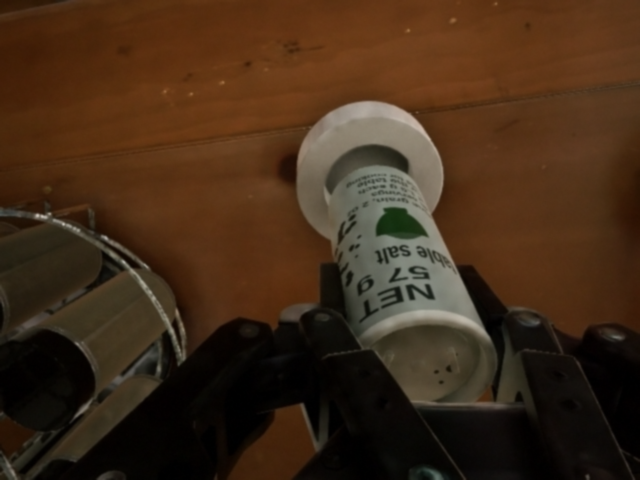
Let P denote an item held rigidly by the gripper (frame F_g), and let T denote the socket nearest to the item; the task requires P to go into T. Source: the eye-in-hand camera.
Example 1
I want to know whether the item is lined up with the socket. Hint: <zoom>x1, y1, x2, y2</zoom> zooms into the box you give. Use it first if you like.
<zoom>200, 70, 540, 410</zoom>
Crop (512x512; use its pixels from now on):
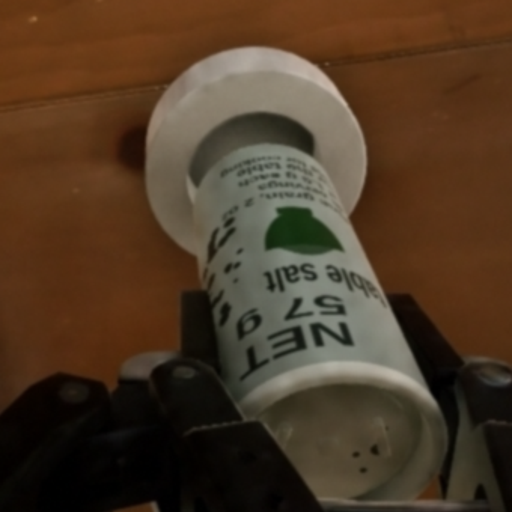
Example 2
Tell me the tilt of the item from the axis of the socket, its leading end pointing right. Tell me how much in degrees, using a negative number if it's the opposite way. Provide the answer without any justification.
0.3
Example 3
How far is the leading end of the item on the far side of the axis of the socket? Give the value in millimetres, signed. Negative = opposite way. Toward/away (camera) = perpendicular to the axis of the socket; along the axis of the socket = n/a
2
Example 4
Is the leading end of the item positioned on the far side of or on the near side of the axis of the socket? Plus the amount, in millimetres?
2 mm to the far side
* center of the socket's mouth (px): (255, 177)
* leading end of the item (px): (263, 207)
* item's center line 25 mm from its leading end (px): (274, 252)
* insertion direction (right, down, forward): [-0.03, -0.54, 0.84]
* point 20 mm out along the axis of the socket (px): (264, 208)
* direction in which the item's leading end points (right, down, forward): [-0.03, -0.53, 0.85]
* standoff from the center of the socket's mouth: 16 mm
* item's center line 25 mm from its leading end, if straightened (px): (275, 252)
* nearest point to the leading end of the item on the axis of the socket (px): (262, 201)
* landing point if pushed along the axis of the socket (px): (256, 182)
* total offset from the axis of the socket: 2 mm
